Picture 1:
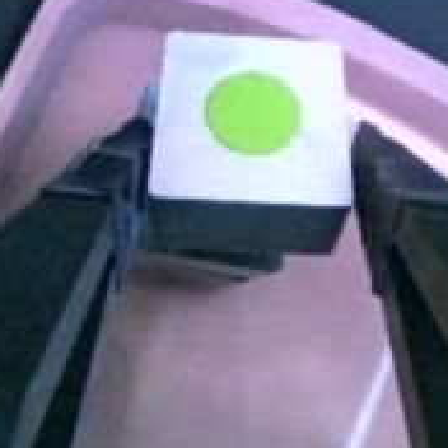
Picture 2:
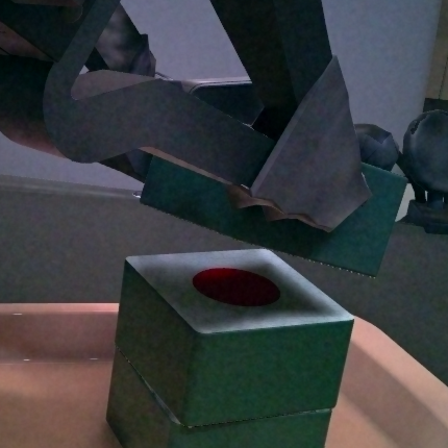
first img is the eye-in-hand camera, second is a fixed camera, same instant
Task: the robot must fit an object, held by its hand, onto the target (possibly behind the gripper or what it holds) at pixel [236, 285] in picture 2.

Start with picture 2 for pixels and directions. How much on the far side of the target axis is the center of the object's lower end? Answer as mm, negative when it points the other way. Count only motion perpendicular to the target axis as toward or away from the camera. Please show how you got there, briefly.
Picture 2: leading end at (254, 241), target at (236, 285)
Picture 1: leading end at (244, 167), target at (213, 172)
Let g be the gap along the axis, d the offset away from picture 2's camera, and s the offset to the right in picture 2
s ≈ 2.0 mm
In picture 2 it looks 9.3 mm out along the axis: 0.92 g + 0.39 d = 9.3
In picture 1 it looks 3.5 mm across the axis (down is positive): -1.0 d - 0.09 s = 3.5
Solving: g = 11.7 mm, d = -3.7 mm
Answer: -3.7
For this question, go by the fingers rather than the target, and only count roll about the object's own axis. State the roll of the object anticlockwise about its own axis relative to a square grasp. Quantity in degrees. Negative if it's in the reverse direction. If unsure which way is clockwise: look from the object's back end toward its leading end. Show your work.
Across its leading end, its midline runs from (181, 221) to (320, 260)
Square in the fingers, that would run from (182, 221) to (320, 259)
So it's rolled about 0°
Answer: 0
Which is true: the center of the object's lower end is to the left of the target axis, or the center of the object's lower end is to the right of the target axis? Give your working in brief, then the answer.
Leading end at (254, 241), target at (236, 285)
Gap along the axis ≈ 11.7 mm
Pushed straight on, it lands at (245, 294)
Its miss has a component of 9.9 px to the right
Scale that way ≈ 4.84 px/mm
Offset = 9.9 / 4.84 = 2.0 mm
Answer: right
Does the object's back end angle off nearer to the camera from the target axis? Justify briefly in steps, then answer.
If it were straight, the object would be seen about 69° from end-on
It's seen about 88° from end-on
Its back end leans 88 - 69 = 19° further from the camera, so its leading end points nearer to the camera
Answer: no
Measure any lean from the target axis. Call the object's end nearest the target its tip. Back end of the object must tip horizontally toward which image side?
Left
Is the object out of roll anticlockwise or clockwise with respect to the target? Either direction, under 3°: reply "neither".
anticlockwise
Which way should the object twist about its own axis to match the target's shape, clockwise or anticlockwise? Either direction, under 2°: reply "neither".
clockwise
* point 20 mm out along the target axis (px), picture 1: (233, 154)
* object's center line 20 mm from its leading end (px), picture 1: (252, 115)
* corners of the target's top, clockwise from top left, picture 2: (121, 254), (268, 246), (360, 318), (197, 333)
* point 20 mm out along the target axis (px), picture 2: (251, 195)
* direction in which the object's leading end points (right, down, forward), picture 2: [-0.30, 0.95, 0.06]
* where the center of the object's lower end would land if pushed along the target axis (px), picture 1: (231, 177)
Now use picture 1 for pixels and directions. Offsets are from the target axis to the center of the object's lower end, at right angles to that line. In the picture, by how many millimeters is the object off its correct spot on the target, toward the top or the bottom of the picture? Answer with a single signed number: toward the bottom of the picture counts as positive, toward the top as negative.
+0.8 mm
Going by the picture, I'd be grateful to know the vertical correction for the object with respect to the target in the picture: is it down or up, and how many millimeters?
Up, 0.8 mm
